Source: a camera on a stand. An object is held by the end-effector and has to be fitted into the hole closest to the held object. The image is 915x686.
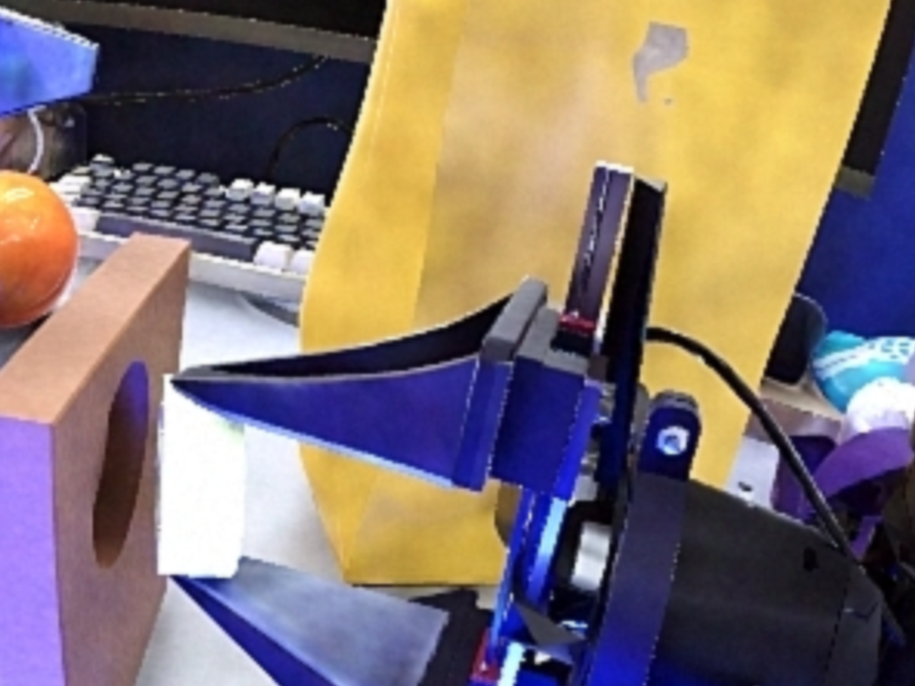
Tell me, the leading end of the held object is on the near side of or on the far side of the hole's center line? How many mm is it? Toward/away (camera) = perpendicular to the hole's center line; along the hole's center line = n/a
Hard to tell from this view: probably between 3.0 mm to the near side and 12.0 mm to the far side. I'd look again from closer, or from another side.
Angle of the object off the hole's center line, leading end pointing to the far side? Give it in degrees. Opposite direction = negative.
-12
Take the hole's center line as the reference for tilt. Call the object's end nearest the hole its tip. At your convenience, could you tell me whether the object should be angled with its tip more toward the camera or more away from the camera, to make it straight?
Away
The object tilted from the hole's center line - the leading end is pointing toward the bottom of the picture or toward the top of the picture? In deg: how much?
7° down
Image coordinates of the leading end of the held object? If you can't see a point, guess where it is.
(157, 473)
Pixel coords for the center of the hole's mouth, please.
(122, 465)
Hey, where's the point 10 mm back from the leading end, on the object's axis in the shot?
(200, 475)
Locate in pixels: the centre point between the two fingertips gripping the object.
(170, 478)
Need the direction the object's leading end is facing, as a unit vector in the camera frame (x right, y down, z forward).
[-0.92, -0.03, -0.38]
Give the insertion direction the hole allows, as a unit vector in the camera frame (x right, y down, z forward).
[-0.97, -0.16, -0.18]
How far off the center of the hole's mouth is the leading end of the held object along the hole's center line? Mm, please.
8.8 mm
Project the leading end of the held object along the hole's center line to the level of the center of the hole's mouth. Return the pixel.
(121, 467)
